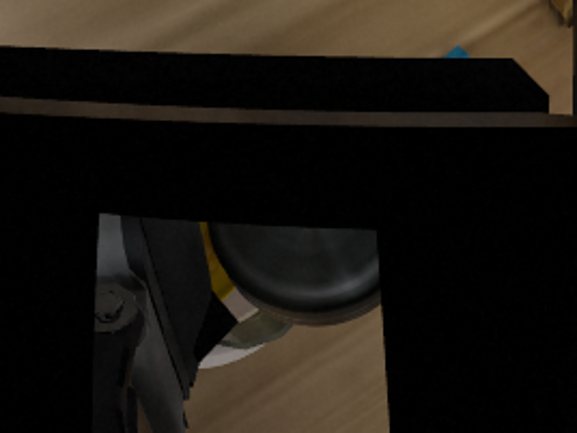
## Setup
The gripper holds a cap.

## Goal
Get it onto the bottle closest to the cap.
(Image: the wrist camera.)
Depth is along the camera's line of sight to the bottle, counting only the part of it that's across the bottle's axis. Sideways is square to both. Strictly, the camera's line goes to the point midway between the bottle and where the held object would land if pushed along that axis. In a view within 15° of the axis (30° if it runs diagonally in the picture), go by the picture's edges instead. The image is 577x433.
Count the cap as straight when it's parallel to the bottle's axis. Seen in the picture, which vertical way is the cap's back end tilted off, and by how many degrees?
Up, 12°

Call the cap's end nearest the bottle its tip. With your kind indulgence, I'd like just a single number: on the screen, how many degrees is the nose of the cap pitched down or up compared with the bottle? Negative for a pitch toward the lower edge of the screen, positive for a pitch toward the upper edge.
-12°

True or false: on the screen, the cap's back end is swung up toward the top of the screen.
True

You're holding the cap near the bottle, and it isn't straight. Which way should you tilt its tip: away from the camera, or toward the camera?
toward

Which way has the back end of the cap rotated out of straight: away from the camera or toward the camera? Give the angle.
Toward the camera, 32°

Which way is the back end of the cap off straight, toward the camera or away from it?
Toward the camera, by 32°.

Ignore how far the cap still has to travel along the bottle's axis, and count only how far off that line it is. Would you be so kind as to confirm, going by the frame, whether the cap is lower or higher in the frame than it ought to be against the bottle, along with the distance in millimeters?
Higher, 14.6 mm

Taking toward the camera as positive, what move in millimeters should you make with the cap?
5.7 mm

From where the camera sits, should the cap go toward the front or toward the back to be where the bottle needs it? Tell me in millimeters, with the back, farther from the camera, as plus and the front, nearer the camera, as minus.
-5.7 mm
